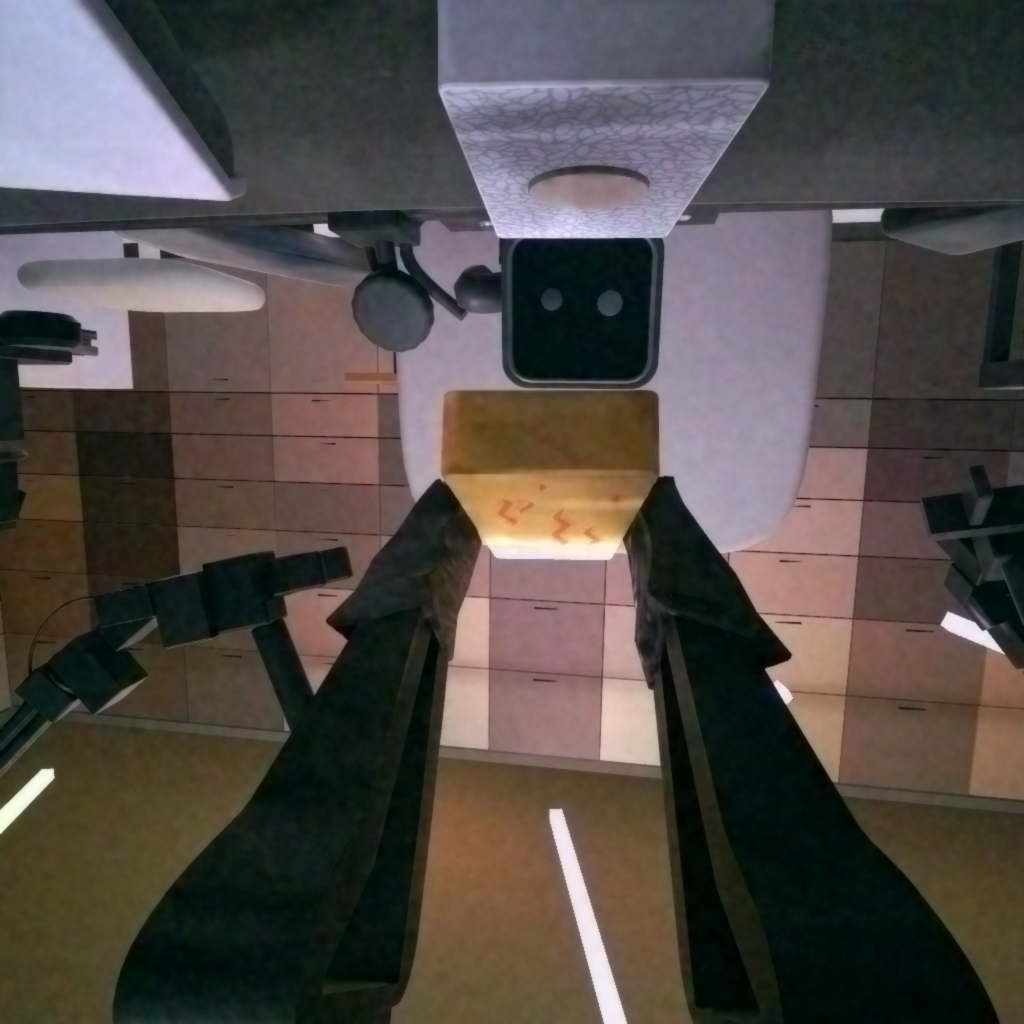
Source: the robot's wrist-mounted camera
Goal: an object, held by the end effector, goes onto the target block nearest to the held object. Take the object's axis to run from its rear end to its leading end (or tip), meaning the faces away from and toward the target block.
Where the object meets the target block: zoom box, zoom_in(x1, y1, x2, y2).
zoom_in(210, 10, 790, 590)
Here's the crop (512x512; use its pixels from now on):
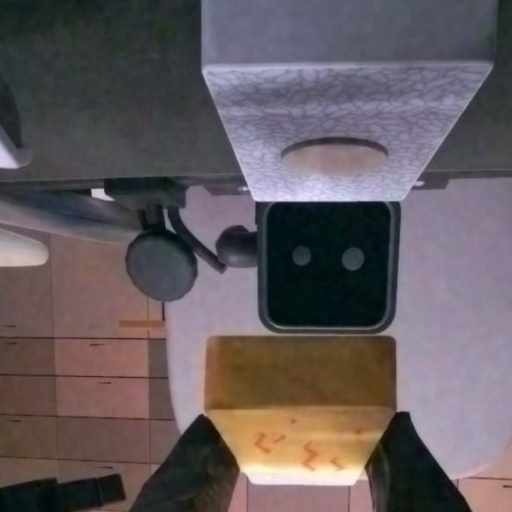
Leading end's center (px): (301, 404)
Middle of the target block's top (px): (334, 162)
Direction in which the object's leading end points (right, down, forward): [0.02, -0.98, 0.19]
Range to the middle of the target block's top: 12.1 cm
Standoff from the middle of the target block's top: 44 mm
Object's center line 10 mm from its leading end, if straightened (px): (300, 456)
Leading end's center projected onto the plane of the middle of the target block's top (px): (306, 162)

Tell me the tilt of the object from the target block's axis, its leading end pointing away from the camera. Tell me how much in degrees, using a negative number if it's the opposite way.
20

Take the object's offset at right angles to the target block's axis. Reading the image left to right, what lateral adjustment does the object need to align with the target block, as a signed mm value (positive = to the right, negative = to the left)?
+5 mm

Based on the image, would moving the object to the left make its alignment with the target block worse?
Yes
